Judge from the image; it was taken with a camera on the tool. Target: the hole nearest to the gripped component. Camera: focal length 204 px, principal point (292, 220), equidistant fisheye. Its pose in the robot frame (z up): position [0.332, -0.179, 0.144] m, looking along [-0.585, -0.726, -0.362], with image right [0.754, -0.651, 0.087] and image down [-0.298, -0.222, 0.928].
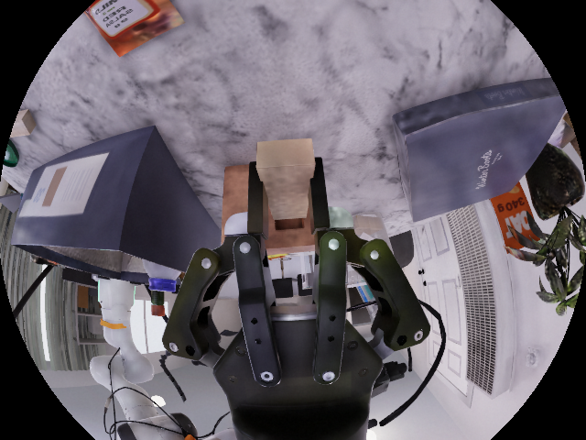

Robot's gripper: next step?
Swing the gripped component's tail end 3° to the right and 5° away from the viewer, pivoting on its leading end. Shift the gripped component 7.5 mm away from the viewer. Then guide it straight in.
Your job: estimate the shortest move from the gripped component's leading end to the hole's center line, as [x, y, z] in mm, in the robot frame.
[1.2, -1.2, -7.4]
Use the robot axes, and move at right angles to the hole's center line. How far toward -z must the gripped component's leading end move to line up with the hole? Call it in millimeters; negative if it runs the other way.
7.4
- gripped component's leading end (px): (289, 210)
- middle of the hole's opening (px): (289, 220)
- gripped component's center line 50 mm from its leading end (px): (287, 179)
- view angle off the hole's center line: 21°
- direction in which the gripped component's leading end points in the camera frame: [0.01, 0.29, 0.96]
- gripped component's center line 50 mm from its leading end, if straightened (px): (292, 172)
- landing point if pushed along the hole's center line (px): (288, 227)
